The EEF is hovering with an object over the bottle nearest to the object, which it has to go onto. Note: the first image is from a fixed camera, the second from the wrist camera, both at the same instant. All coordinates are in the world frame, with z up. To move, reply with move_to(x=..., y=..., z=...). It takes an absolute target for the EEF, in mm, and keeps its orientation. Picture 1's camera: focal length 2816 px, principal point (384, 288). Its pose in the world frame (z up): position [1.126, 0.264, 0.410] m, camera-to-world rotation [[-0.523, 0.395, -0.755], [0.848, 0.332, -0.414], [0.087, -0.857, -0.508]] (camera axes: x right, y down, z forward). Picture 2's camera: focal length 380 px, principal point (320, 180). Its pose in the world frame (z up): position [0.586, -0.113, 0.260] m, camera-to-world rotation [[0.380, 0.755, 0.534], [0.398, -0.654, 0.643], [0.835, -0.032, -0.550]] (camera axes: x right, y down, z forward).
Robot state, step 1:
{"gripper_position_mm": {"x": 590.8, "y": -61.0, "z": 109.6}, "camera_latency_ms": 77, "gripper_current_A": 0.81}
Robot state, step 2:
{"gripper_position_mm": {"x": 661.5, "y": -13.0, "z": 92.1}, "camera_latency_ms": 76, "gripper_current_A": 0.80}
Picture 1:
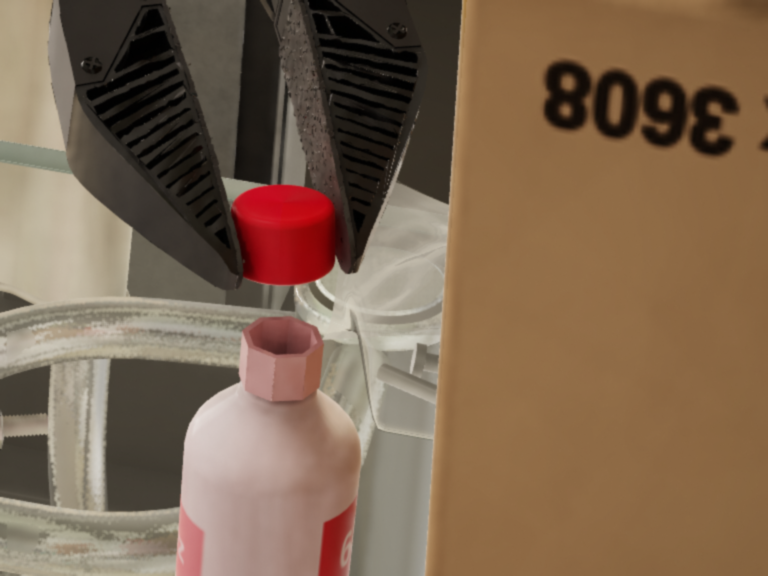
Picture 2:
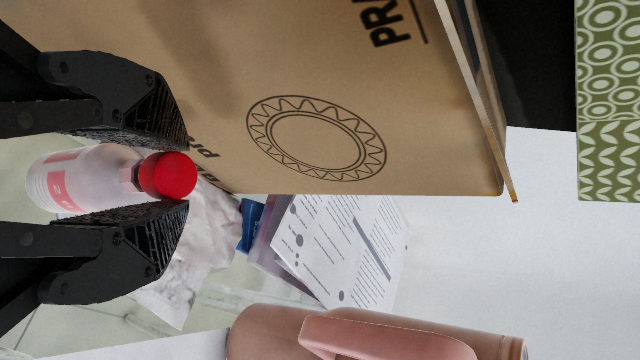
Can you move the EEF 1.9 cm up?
move_to(x=661.5, y=-13.0, z=111.1)

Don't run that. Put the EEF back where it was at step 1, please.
move_to(x=590.8, y=-61.0, z=109.6)

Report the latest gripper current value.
0.80 A
